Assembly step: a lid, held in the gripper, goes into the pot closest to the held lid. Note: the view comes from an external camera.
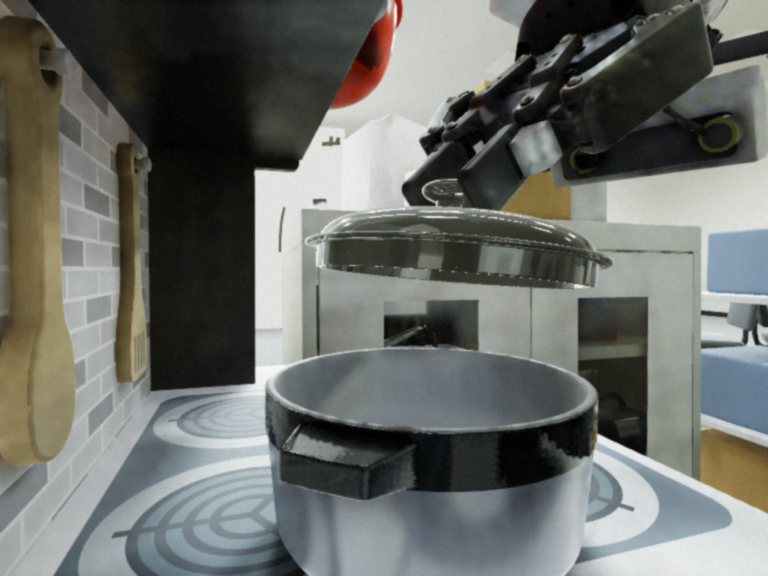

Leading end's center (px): (449, 278)
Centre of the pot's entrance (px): (425, 374)
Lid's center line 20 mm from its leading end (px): (453, 231)
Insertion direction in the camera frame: [0.00, 1.00, 0.04]
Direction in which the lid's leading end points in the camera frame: [-0.09, 1.00, 0.00]

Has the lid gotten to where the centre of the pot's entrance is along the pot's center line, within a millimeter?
No
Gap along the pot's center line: 38.3 mm
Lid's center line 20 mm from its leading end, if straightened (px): (450, 231)
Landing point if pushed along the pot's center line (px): (448, 368)

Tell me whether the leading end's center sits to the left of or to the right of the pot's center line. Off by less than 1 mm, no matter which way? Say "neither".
Right

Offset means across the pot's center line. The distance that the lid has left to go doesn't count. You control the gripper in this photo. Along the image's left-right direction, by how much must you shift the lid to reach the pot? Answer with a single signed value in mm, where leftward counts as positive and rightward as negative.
+9.4 mm

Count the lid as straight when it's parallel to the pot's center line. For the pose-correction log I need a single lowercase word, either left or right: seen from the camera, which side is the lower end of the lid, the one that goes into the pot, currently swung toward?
left

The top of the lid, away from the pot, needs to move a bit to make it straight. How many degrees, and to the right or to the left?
4.5° to the left

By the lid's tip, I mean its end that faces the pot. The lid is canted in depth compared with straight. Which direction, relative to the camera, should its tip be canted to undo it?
Away from the camera

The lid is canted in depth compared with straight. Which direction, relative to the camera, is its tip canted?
Toward the camera

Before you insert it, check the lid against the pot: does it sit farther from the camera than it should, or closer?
Farther

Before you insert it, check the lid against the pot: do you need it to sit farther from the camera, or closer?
Closer
